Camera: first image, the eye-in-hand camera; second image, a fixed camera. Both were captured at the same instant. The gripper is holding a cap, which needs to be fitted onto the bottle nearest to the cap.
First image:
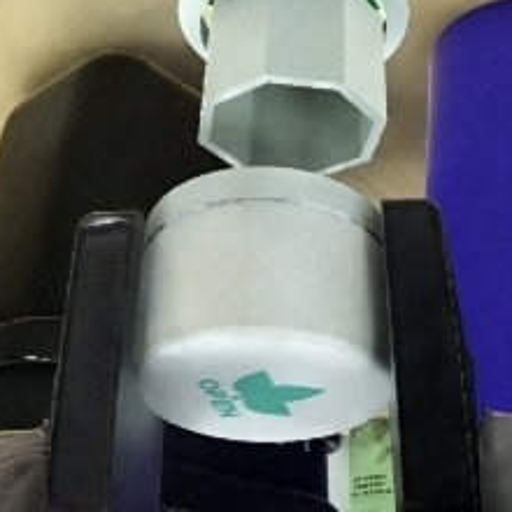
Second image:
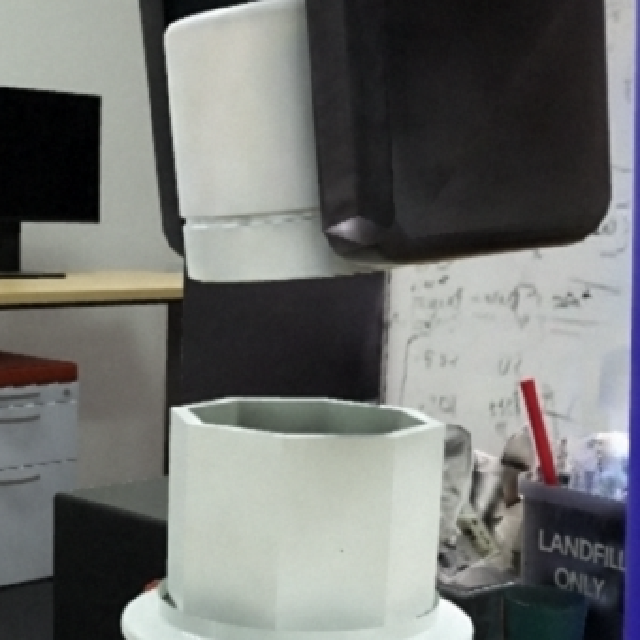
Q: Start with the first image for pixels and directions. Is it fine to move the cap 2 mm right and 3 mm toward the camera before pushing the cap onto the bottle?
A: Not yet. Swing the cap's rear end 8° away from the camera, pivoting on its leading end. Then make that move, and slide it straight on.
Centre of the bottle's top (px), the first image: (289, 132)
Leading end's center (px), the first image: (266, 241)
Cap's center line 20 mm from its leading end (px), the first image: (263, 390)
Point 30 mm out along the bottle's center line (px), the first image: (282, 357)
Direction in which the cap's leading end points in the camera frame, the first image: [-0.01, -0.73, 0.68]
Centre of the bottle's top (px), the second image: (306, 416)
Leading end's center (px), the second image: (359, 259)
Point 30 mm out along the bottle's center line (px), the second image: (322, 64)
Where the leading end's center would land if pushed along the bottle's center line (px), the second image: (351, 419)
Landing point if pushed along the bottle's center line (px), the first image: (271, 145)
